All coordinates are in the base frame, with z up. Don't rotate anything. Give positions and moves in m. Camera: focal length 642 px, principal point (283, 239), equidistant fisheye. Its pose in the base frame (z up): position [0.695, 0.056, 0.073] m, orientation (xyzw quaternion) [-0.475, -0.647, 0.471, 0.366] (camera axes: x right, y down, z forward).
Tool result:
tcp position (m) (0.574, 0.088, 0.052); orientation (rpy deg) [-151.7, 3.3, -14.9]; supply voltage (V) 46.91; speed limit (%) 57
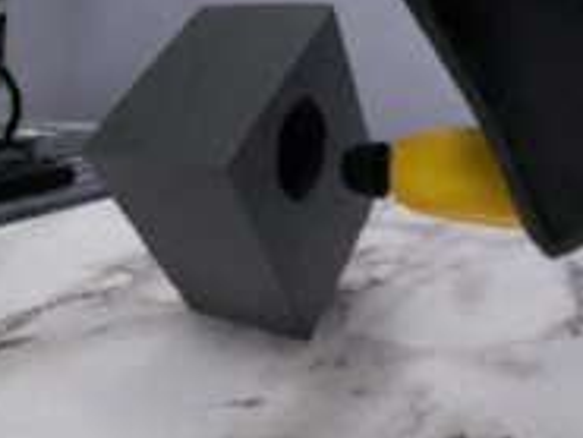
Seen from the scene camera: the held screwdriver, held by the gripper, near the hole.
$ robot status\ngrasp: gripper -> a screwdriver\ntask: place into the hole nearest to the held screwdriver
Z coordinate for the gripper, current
0.052

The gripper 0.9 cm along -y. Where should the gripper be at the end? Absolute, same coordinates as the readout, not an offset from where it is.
(0.574, 0.079, 0.052)
